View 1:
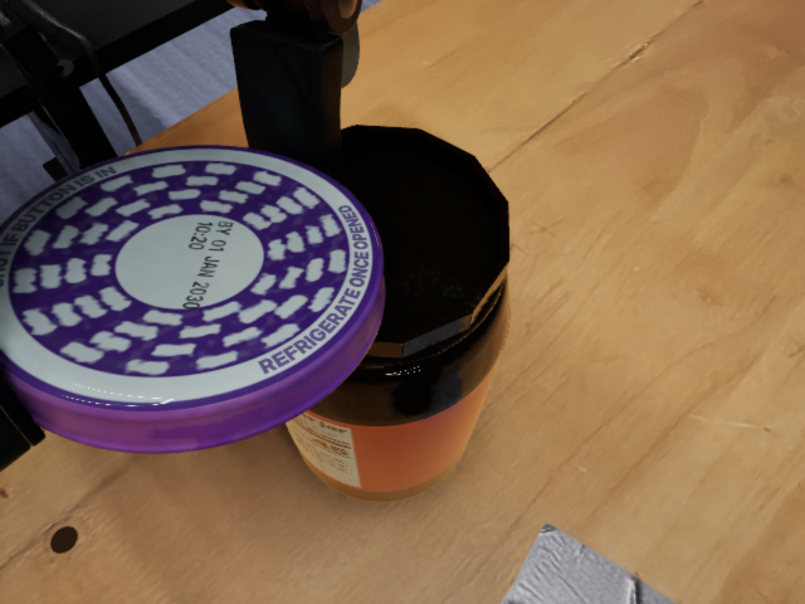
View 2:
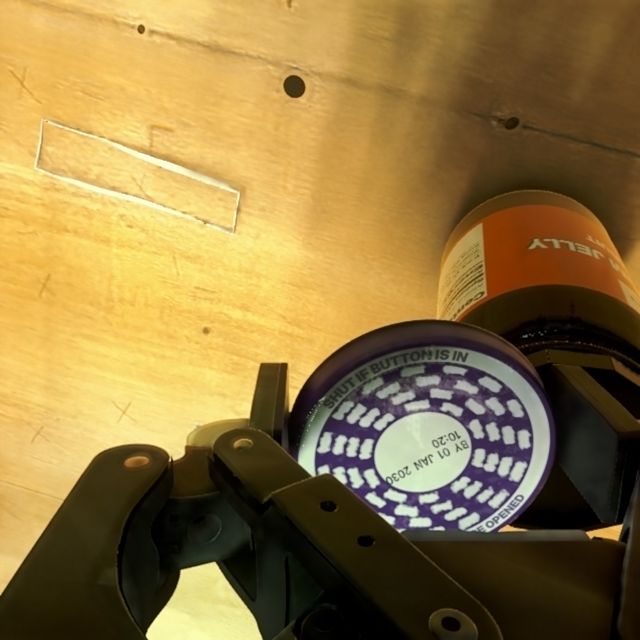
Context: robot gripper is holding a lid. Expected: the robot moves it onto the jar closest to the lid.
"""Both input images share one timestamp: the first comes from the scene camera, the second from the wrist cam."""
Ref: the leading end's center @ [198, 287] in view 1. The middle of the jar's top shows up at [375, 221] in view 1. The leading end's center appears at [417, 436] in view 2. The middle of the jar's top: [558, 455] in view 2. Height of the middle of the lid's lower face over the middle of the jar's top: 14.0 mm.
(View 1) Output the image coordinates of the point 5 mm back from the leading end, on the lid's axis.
[193, 266]
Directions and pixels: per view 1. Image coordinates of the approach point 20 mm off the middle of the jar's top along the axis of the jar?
[372, 157]
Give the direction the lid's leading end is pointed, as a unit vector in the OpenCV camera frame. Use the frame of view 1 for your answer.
[-0.09, 0.69, 0.72]
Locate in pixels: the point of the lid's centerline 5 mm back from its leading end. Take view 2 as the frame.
[421, 448]
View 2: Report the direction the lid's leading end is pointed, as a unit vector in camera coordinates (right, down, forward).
[-0.04, -0.43, 0.90]
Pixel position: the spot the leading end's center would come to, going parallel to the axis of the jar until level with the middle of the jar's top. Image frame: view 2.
[421, 404]
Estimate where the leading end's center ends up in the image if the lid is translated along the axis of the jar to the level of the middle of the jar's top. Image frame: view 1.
[218, 323]
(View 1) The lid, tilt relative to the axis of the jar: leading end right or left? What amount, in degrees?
left, 8°
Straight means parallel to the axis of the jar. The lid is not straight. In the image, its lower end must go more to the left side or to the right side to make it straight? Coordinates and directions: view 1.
right
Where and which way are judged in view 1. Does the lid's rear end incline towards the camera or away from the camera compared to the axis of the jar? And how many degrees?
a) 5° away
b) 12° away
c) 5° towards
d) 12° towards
b
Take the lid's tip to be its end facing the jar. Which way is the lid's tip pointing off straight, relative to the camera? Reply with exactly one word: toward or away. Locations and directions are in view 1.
toward
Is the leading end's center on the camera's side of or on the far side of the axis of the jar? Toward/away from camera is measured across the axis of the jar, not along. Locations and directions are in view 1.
camera's side
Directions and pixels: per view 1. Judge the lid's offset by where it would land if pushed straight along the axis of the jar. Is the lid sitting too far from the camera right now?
No
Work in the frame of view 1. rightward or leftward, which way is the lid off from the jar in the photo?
leftward
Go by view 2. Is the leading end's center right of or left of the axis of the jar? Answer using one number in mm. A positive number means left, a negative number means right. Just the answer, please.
36
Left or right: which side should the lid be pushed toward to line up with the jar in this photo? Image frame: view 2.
right
